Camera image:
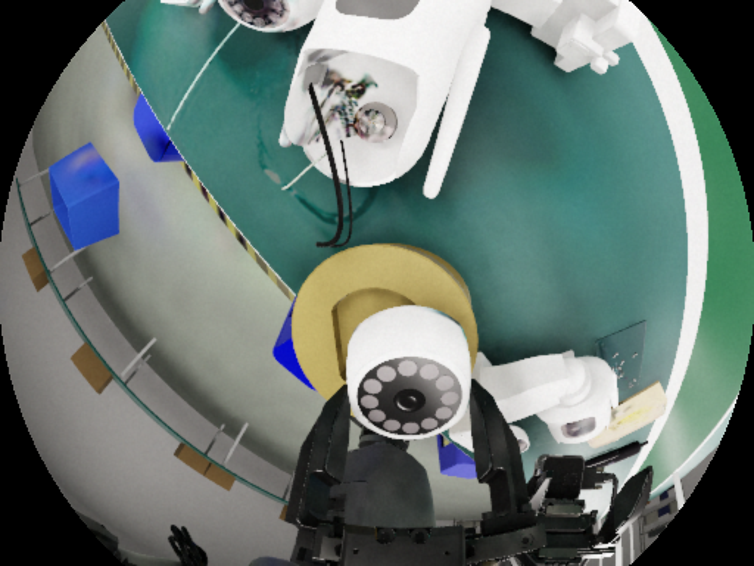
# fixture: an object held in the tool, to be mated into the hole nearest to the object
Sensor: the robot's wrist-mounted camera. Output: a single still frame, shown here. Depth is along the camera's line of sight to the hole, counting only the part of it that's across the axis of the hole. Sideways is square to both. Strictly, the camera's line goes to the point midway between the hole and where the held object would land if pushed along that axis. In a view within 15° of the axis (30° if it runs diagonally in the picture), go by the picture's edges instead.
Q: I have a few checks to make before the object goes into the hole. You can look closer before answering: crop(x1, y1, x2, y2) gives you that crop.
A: crop(280, 250, 560, 530)
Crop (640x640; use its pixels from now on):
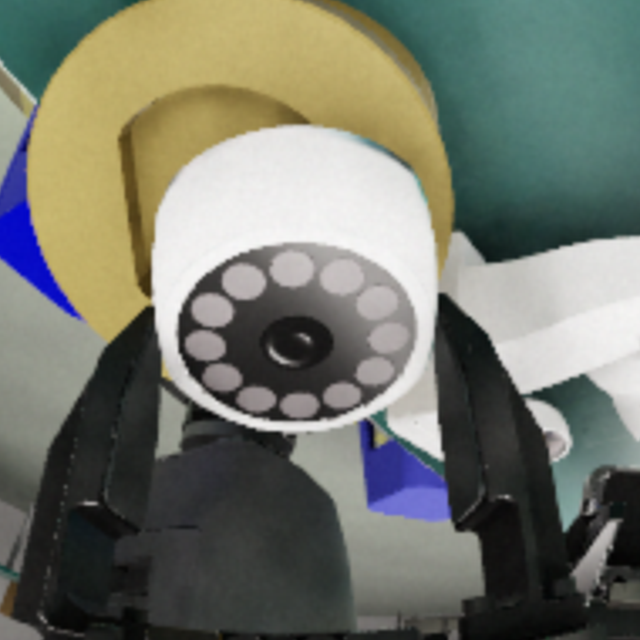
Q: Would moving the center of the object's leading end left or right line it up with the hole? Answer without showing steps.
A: left
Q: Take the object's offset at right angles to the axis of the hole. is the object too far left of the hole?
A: no
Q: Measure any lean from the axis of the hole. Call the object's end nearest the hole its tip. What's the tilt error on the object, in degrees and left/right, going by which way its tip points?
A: 11° left
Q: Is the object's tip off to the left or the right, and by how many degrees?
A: The left, 11°
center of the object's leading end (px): (296, 272)
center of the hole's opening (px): (220, 217)
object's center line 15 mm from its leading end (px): (296, 306)
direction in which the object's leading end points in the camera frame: [0.11, -0.25, 0.96]
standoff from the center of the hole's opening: 27.1 mm
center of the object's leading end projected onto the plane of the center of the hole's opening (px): (309, 232)
